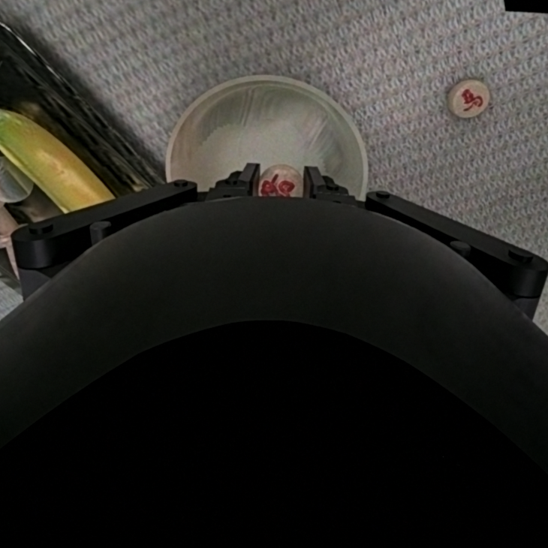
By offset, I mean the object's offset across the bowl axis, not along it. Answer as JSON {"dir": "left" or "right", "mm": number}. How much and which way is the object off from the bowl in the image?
{"dir": "right", "mm": 9}

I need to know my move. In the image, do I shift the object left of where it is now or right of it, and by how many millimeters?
Left of it, 9 mm

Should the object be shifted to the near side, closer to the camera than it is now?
No

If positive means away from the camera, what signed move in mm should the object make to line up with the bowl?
+6 mm

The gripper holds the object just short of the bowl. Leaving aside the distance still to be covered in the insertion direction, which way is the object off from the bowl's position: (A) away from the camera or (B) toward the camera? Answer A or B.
B
